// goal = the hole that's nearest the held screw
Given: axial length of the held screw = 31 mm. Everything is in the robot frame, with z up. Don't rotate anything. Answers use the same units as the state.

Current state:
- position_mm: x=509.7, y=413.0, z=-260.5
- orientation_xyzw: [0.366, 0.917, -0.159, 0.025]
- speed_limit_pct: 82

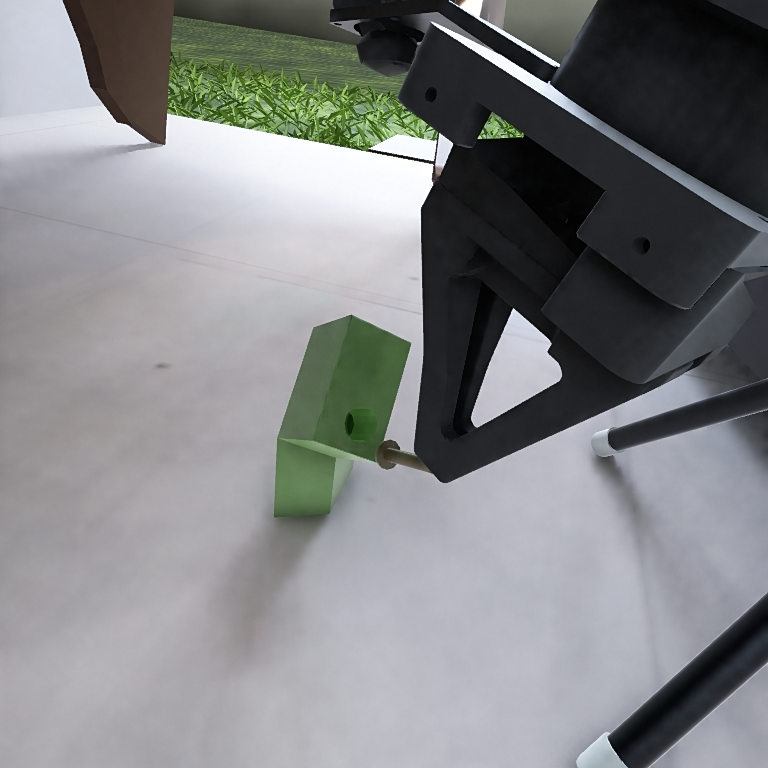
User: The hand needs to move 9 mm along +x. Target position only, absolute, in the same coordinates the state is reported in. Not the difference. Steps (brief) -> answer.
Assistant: Now at x=509.7, y=413.0, z=-260.5
Move by x=9.0, y=0.0, z=0.0
x: 509.7 + 9.0 = 518.7
y: 413.0 + 0.0 = 413.0
z: -260.5 + 0.0 = -260.5
=> x=518.7, y=413.0, z=-260.5
